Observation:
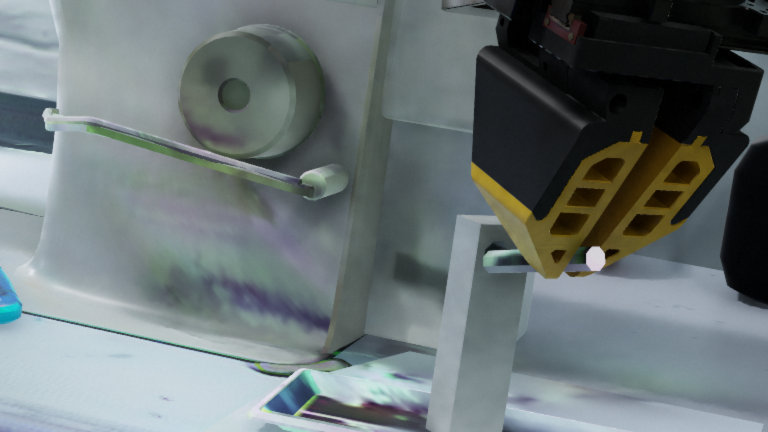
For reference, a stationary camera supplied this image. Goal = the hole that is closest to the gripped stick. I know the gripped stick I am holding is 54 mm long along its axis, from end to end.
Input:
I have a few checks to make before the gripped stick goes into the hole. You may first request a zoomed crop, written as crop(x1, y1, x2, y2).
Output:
crop(440, 220, 550, 330)
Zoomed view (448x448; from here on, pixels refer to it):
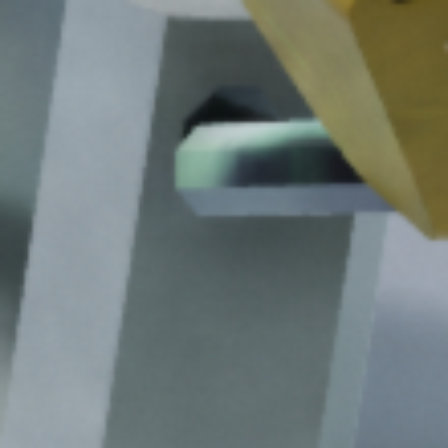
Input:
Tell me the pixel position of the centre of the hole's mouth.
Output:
(231, 146)
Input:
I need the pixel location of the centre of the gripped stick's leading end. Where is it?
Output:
(212, 170)
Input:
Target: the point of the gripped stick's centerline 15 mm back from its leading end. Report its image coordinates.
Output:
(321, 167)
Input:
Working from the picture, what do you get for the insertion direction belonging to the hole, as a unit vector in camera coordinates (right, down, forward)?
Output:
[-0.52, -0.21, 0.83]
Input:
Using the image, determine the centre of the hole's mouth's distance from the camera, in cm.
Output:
53.0 cm
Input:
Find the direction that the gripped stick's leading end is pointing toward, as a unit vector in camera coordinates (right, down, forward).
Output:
[-0.52, 0.04, 0.85]
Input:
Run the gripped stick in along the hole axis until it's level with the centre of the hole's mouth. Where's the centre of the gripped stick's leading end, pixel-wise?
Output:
(185, 159)
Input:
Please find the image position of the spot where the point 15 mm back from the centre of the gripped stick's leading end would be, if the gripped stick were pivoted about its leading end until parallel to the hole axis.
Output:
(320, 215)
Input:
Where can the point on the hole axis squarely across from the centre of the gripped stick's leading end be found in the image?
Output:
(258, 158)
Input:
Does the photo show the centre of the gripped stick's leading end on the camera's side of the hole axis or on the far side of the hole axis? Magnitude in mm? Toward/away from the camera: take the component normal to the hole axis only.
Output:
camera's side, 4 mm
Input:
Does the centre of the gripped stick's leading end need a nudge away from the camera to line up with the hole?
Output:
yes
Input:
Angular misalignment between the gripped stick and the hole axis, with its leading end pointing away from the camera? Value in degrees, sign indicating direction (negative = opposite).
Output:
+5
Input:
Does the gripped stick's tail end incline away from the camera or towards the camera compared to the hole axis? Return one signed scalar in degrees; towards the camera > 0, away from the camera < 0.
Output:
+5
